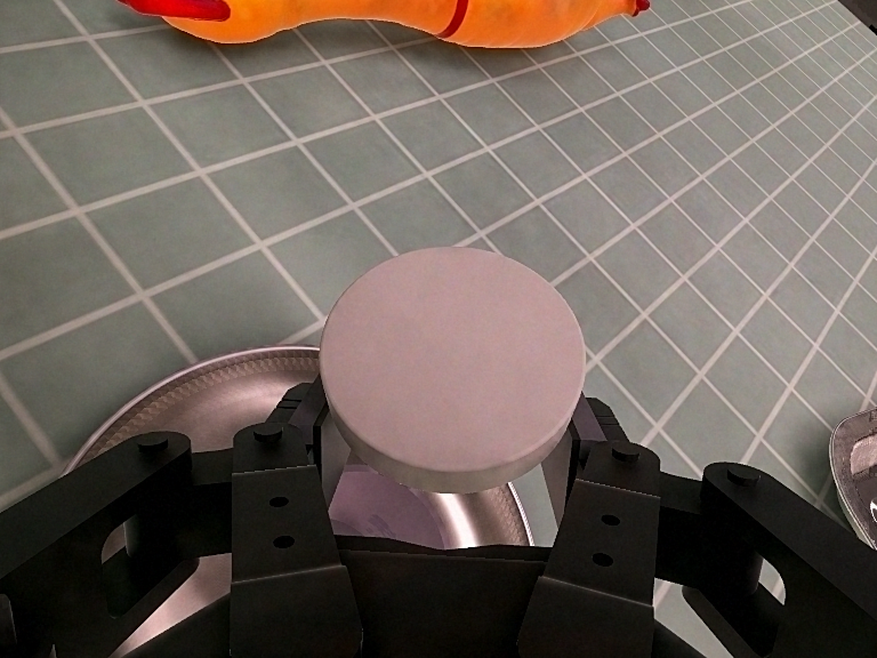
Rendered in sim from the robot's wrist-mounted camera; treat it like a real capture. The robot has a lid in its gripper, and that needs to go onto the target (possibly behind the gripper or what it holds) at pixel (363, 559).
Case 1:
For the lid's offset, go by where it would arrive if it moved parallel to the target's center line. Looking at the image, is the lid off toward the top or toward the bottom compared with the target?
It's off toward the top of the image.

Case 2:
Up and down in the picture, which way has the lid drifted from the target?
Up

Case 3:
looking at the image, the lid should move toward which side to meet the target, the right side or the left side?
the left side

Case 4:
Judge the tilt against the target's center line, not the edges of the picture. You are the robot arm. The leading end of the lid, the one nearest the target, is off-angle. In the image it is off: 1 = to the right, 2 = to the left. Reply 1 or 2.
1

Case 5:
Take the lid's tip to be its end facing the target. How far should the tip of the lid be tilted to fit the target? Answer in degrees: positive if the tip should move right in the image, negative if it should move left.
-23°

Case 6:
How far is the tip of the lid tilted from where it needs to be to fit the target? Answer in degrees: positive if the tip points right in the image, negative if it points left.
+23°
